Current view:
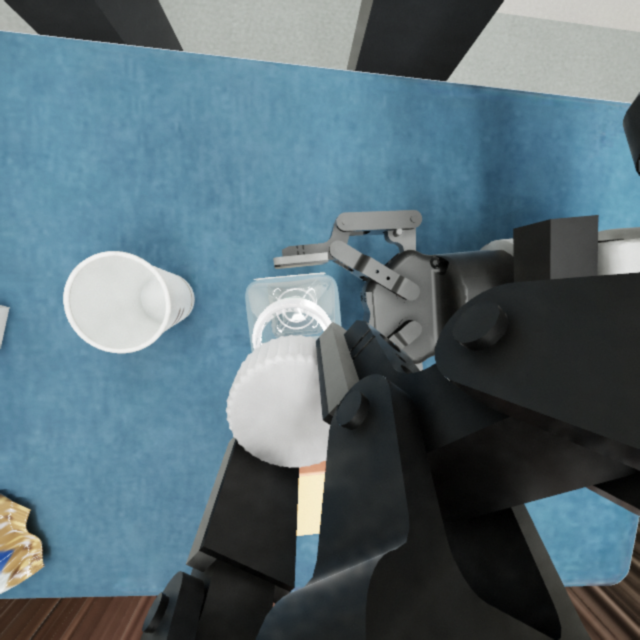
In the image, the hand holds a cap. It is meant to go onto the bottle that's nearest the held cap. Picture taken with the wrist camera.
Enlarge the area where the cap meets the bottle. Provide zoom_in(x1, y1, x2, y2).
zoom_in(180, 270, 390, 480)
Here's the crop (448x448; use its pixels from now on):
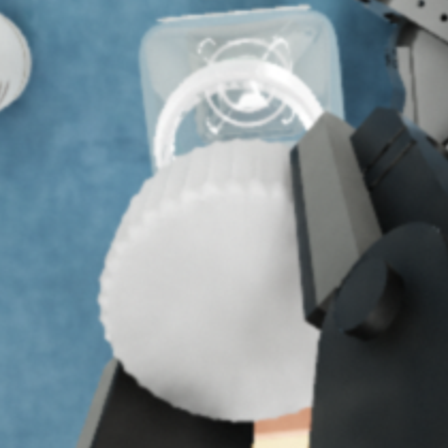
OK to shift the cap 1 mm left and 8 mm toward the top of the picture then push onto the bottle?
No. Swing the cap's rear end 12 deg toward the top of the picture, pivoting on its leading end. Then make that move, and slide it straight on.
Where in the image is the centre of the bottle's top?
x=241, y=159
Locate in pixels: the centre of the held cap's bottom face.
x=247, y=254
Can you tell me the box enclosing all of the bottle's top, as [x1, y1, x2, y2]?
[161, 80, 320, 236]
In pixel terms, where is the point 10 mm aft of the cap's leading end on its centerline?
x=245, y=296
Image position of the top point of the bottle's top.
x=241, y=80
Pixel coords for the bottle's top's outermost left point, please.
x=161, y=160
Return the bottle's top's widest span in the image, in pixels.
159 px
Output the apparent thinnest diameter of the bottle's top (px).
155 px
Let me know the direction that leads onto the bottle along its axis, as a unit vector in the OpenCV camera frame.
[-0.07, -0.11, 0.99]
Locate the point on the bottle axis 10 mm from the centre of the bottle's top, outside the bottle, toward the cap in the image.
x=240, y=171
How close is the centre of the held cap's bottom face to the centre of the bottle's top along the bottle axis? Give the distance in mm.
Hard to tell when looking along the axis: roughly 20 to 33 mm. A side view would help.
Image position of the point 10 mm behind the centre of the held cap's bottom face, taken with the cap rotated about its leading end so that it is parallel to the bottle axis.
x=247, y=280
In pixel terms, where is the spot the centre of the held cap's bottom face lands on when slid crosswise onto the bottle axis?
x=238, y=201
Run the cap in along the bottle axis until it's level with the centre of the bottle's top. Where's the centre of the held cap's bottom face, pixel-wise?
x=249, y=200
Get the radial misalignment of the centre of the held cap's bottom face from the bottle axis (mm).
8 mm
